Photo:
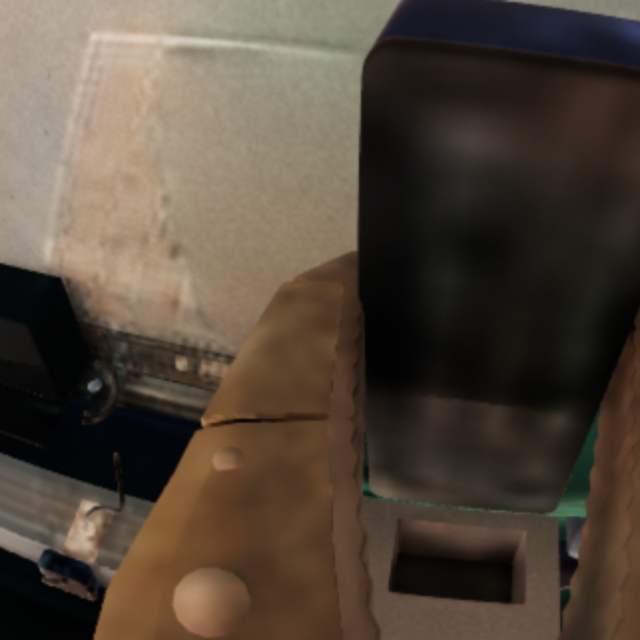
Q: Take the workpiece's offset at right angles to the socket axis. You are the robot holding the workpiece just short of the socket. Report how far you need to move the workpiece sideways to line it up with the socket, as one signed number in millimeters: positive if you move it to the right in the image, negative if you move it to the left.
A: +4.5 mm
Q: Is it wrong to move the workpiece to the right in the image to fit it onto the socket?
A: No
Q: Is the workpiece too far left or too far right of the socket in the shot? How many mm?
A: Left, 4.5 mm
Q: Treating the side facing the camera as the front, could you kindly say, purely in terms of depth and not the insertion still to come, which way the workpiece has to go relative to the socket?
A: Toward the back
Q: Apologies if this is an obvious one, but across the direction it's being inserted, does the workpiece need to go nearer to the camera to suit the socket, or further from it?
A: further
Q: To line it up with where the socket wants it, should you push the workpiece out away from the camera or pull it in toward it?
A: Push out
